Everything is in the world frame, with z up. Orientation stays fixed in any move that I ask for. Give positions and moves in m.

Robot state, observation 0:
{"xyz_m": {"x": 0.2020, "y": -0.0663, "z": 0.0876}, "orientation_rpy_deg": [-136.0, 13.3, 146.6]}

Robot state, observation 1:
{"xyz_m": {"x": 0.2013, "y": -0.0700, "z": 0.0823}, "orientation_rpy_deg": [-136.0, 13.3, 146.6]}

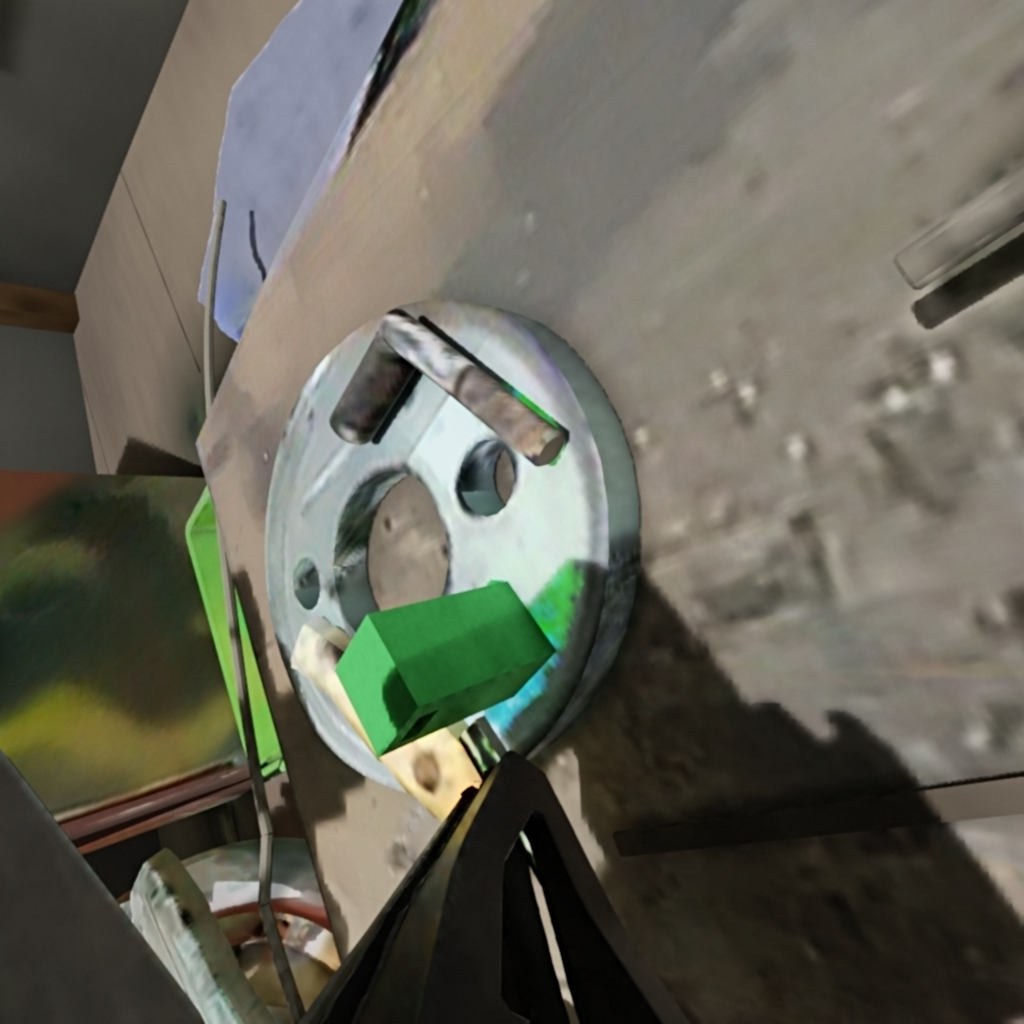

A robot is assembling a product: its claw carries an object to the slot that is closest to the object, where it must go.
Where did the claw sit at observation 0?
{"x": 0.2020, "y": -0.0663, "z": 0.0876}
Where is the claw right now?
{"x": 0.2013, "y": -0.0700, "z": 0.0823}
